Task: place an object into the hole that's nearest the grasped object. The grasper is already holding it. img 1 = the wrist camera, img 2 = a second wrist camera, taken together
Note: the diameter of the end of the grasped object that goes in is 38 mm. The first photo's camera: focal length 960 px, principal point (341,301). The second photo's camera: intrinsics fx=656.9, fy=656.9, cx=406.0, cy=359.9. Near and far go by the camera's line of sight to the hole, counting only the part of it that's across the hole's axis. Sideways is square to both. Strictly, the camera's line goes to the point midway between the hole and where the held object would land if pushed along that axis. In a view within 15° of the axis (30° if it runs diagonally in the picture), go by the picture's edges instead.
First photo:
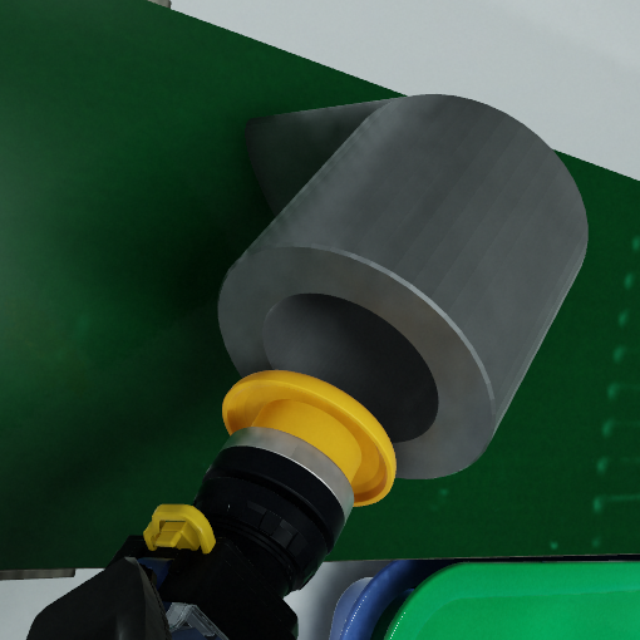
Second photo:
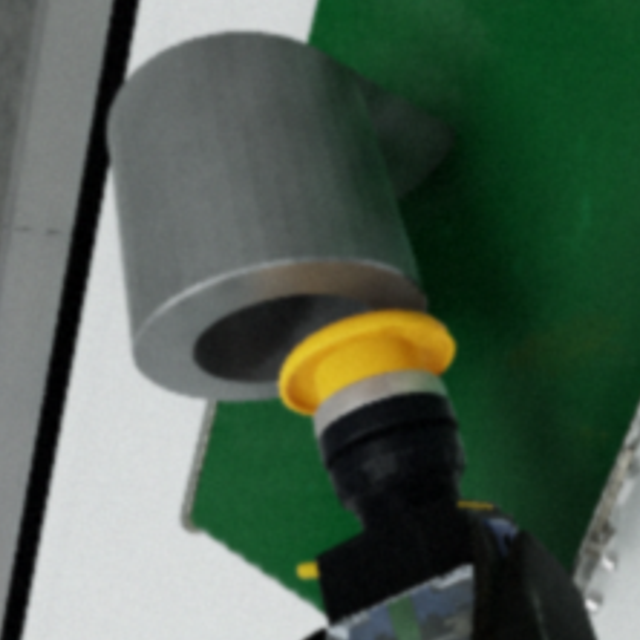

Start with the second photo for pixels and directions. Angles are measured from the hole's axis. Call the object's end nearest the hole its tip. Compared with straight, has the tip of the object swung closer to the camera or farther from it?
farther

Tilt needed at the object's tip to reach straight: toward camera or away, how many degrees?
Toward, 5°

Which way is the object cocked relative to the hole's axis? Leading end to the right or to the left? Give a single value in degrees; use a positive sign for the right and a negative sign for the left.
-2

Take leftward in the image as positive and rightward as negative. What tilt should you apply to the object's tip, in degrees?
-2°

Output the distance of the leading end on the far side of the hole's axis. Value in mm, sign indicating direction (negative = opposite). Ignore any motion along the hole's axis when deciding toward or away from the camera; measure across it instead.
3.4

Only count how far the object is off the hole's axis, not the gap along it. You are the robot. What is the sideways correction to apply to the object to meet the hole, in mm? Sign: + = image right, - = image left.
-14.9 mm
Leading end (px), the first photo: (316,425)
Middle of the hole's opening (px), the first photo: (347,371)
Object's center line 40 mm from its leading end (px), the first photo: (224,593)
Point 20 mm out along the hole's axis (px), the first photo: (296,444)
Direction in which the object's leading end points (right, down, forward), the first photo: [0.39, -0.67, 0.63]
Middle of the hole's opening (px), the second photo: (288,342)
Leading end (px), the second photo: (363,352)
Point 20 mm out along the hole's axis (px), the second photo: (307,431)
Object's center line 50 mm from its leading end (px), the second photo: (433,584)
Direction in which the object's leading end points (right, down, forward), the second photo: [-0.29, -0.85, 0.45]
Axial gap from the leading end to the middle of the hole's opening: 4.6 mm
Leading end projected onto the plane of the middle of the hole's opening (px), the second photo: (358,333)
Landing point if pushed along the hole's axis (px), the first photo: (326,410)

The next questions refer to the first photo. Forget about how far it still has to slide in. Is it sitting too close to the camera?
No
